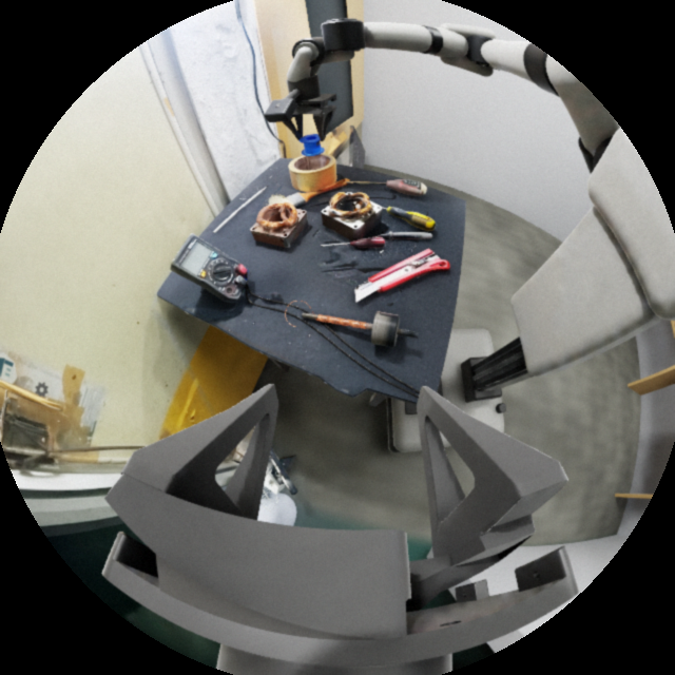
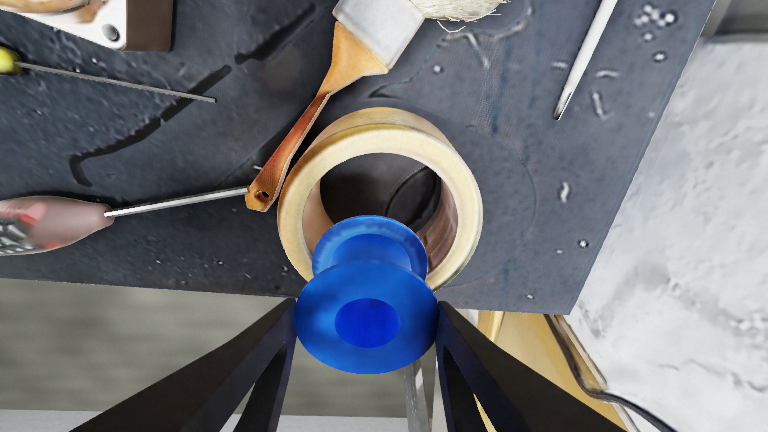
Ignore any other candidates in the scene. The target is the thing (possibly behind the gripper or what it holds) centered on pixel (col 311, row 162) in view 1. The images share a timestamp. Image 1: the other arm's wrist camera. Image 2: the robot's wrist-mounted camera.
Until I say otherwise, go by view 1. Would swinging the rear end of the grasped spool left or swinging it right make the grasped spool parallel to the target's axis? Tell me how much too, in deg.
right, 1 degree
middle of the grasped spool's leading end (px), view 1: (312, 151)
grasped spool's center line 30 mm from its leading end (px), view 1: (311, 139)
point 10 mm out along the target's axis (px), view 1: (311, 158)
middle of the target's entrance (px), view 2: (380, 229)
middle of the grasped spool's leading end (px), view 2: (370, 266)
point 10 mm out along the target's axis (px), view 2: (380, 239)
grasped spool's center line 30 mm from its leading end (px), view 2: (368, 315)
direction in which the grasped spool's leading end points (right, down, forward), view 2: [-0.02, -0.44, 0.90]
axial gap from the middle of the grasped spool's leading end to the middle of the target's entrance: 27.4 mm
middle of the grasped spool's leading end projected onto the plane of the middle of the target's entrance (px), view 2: (372, 235)
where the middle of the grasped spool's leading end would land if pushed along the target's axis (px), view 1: (314, 161)
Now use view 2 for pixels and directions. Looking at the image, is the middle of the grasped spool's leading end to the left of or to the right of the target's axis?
left
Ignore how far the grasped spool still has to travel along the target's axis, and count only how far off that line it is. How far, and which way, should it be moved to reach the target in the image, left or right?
4.3 mm right
